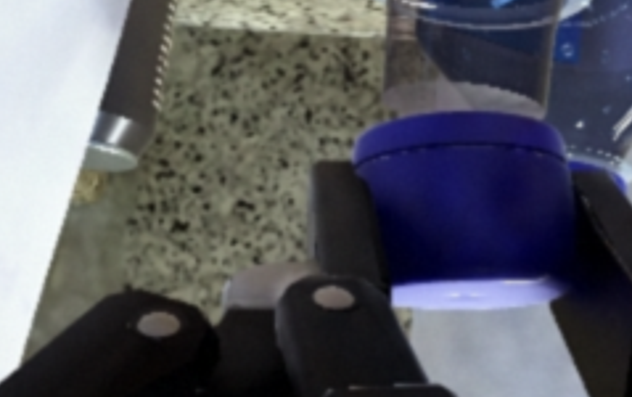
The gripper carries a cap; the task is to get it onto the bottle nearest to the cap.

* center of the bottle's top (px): [462, 107]
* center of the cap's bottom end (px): [456, 140]
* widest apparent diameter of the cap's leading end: 210 px
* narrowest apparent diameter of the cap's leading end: 57 px
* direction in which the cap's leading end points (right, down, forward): [0.01, -0.94, 0.33]
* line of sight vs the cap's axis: 74.2°
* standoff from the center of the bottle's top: 4.4 mm
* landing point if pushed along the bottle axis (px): [459, 110]

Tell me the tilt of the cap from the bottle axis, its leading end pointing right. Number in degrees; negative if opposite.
-8.0

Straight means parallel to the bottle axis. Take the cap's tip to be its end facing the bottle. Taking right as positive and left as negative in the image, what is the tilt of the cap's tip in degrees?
-8.0°
